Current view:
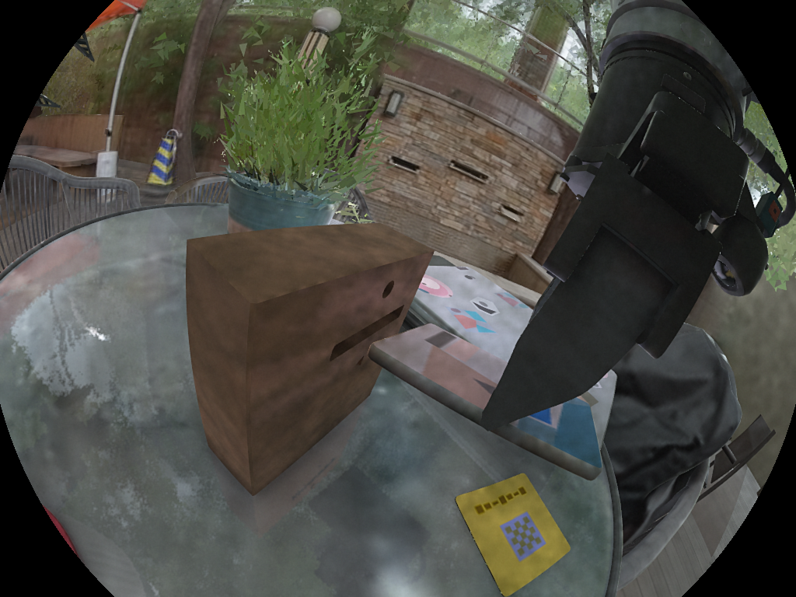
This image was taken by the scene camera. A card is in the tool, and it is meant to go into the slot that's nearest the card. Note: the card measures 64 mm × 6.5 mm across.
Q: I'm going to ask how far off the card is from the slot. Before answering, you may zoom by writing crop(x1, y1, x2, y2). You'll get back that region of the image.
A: crop(200, 120, 670, 590)
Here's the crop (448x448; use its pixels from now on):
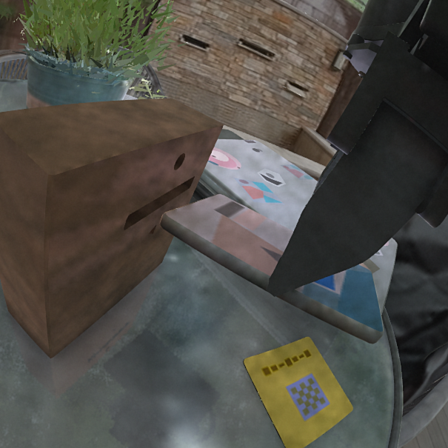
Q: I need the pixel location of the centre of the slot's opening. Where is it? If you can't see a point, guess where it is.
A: [164, 199]
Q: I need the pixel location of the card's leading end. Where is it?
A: [193, 206]
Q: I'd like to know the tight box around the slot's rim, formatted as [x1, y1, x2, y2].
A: [122, 175, 195, 231]
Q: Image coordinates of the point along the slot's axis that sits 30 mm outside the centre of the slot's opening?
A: [211, 229]
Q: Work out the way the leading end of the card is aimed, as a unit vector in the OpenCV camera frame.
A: [-0.80, -0.41, 0.44]
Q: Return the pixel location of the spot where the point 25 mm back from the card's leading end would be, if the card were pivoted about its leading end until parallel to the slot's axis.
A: [232, 230]
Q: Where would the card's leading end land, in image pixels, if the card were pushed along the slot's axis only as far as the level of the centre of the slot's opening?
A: [171, 192]
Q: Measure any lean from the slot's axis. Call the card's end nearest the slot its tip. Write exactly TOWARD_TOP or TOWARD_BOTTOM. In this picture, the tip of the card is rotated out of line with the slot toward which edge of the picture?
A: TOWARD_BOTTOM
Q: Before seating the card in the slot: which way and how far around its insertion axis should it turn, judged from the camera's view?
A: counterclockwise 8°
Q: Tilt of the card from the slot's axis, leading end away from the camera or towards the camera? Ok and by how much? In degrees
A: 9 degrees away
